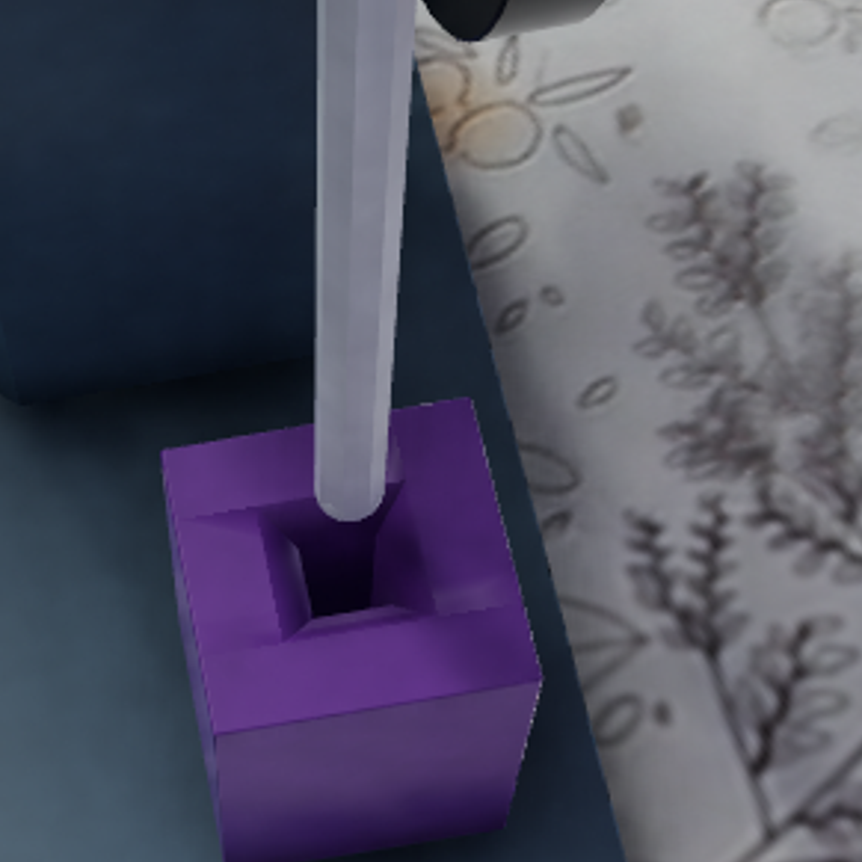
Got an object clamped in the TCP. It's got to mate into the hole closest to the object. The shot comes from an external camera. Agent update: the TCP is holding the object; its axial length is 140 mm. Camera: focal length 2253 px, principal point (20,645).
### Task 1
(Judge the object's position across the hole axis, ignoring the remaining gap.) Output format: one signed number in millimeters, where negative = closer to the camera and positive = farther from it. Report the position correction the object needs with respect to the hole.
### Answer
-2.9
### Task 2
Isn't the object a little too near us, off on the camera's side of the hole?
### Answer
No
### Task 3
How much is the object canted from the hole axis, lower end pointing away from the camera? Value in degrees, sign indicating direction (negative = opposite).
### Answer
1
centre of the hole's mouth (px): (345,560)
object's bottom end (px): (348,502)
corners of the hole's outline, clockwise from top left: (263,511), (400,487), (429,611), (289,635)
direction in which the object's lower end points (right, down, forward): [0.12, 0.39, 0.91]
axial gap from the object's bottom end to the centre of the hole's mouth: 4.6 mm
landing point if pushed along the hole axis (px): (347,529)
